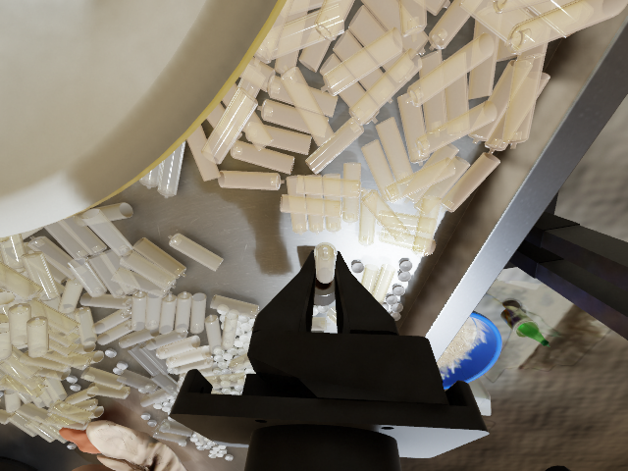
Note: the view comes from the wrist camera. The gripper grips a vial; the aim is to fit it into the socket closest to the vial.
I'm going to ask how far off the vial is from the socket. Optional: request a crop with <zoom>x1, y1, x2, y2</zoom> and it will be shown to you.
<zoom>260, 220, 400, 360</zoom>
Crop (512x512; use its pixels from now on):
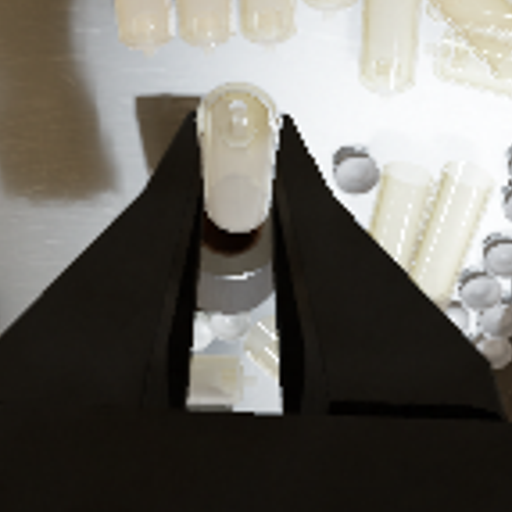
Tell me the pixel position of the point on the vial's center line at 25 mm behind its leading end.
[237, 163]
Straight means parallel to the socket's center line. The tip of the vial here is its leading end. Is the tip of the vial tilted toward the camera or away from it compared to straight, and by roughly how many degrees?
Away from the camera, 16°
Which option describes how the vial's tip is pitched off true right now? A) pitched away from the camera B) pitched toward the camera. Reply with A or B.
A
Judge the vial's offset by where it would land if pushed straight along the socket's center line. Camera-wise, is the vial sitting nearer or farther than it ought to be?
nearer
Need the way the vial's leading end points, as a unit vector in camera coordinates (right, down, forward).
[0.04, 0.44, 0.90]
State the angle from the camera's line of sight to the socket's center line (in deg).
30
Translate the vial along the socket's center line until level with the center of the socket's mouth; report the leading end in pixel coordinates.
[235, 250]
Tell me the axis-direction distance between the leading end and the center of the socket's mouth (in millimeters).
22.3
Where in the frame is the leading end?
[237, 200]
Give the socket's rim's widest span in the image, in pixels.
61
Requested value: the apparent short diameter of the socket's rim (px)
53
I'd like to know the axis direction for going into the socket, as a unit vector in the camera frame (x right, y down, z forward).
[0.02, 0.67, 0.75]
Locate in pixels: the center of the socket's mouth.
[228, 225]
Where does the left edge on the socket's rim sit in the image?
[198, 224]
